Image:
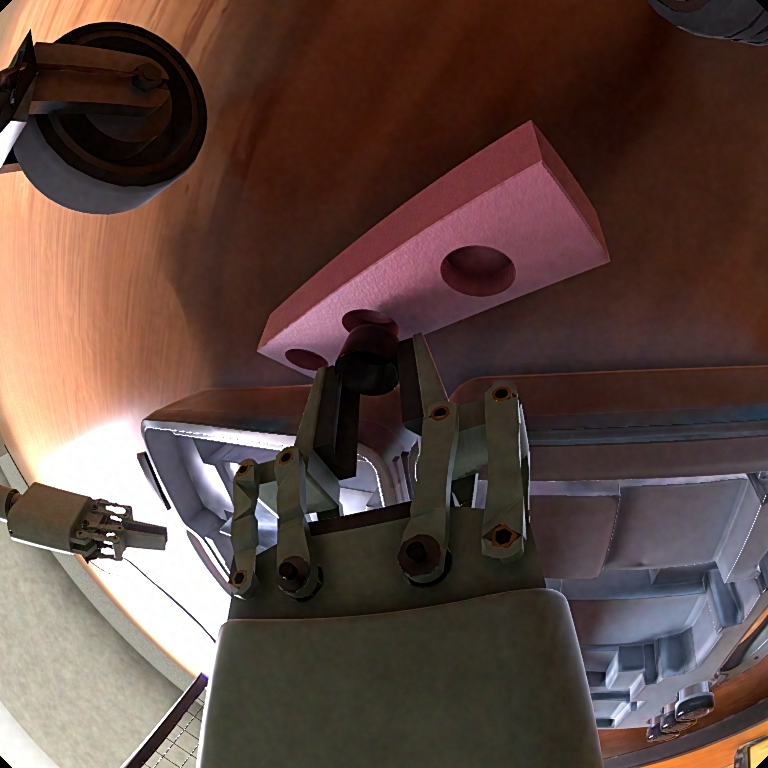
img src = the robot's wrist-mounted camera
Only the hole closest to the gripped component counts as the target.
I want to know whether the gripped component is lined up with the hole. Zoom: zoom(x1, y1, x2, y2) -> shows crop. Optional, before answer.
zoom(300, 240, 450, 390)
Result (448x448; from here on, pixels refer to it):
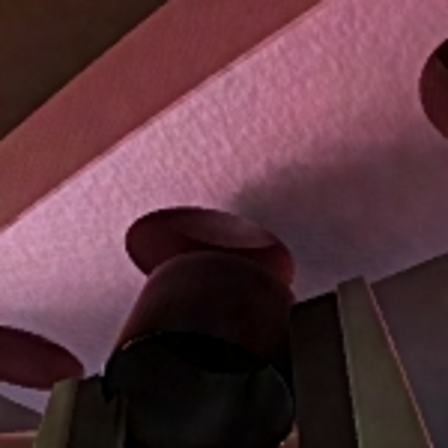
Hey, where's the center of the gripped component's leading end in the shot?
(222, 309)
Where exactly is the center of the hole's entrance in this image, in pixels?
(209, 258)
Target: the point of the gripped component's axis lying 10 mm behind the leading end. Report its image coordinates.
(210, 355)
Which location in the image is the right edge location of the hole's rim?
(294, 277)
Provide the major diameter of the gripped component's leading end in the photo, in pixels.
164
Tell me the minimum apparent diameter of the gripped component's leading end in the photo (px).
116
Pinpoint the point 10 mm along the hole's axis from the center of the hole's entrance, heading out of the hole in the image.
(197, 310)
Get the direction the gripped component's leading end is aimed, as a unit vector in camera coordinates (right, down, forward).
[0.16, -0.75, 0.64]
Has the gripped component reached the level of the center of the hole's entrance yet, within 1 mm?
no
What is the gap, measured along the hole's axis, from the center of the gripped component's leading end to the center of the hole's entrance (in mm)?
10.8
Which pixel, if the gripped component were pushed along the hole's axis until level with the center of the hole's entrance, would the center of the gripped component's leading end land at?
(235, 251)
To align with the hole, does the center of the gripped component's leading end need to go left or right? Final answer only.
left
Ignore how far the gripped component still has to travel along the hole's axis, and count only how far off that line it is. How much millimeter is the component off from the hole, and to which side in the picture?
3.8 mm to the right
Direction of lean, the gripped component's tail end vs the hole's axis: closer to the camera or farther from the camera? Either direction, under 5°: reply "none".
closer
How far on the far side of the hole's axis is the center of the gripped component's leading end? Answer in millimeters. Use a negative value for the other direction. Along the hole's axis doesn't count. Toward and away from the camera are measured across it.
-3.7
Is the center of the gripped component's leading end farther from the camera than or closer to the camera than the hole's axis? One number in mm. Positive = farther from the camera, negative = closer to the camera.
-3.7
